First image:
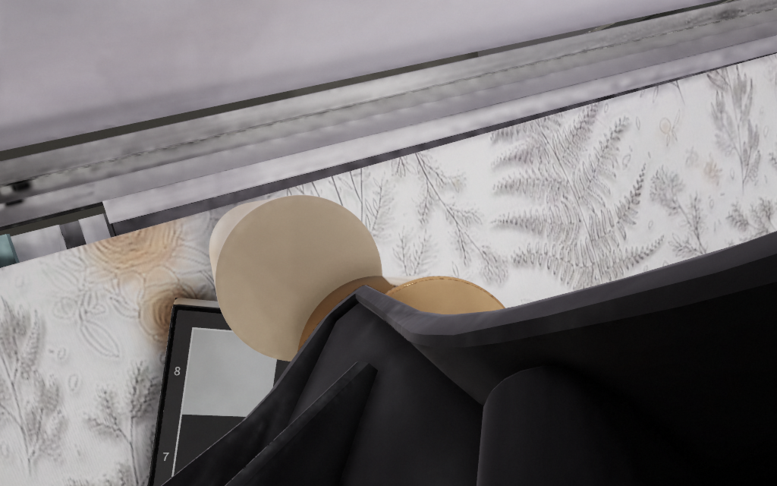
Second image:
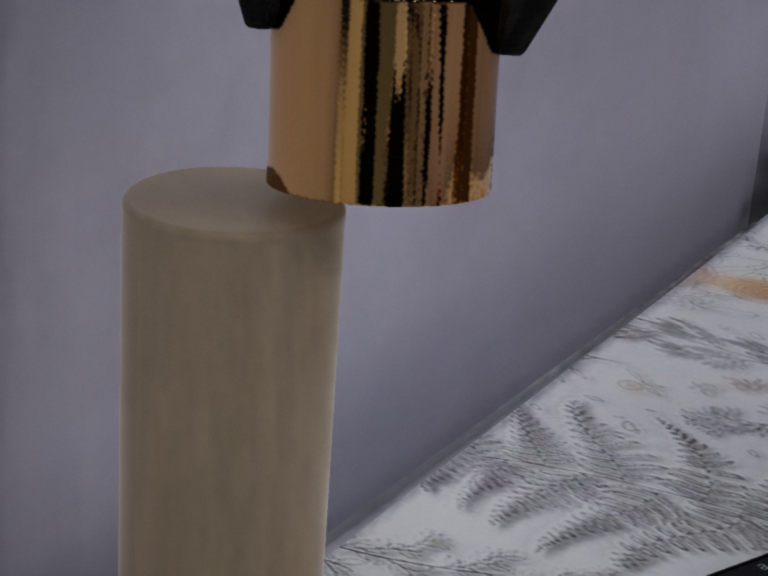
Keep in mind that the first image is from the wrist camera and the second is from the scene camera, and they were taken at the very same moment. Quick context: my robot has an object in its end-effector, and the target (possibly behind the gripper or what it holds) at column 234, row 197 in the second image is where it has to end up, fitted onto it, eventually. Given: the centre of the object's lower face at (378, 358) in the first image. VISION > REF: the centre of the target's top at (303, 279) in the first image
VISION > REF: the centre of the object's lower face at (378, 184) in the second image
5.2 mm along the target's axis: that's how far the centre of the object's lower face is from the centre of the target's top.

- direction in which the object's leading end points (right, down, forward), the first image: [-0.37, 0.05, 0.93]
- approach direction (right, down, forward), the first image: [-0.31, -0.05, 0.95]
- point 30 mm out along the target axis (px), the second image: (239, 43)
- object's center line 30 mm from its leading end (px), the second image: (385, 25)
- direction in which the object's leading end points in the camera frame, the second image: [-0.04, 0.97, 0.25]
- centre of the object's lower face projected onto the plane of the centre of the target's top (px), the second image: (377, 210)
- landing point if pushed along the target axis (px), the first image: (372, 353)

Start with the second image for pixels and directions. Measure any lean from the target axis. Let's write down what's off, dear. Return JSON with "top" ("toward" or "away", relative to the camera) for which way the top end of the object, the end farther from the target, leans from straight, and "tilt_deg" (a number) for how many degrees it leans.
{"top": "away", "tilt_deg": 7}

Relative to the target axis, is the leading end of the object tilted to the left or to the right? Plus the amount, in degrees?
right, 1°

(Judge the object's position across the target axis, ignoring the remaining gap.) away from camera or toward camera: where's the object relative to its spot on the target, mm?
toward camera, 3.4 mm

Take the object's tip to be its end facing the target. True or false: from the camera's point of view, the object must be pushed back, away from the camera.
True

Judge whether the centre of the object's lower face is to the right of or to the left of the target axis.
right

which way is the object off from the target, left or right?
right

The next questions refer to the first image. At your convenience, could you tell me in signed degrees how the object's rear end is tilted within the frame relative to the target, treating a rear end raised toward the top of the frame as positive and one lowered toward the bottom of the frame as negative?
+6°

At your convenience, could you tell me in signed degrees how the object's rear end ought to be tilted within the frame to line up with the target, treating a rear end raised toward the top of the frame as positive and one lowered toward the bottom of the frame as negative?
-6°
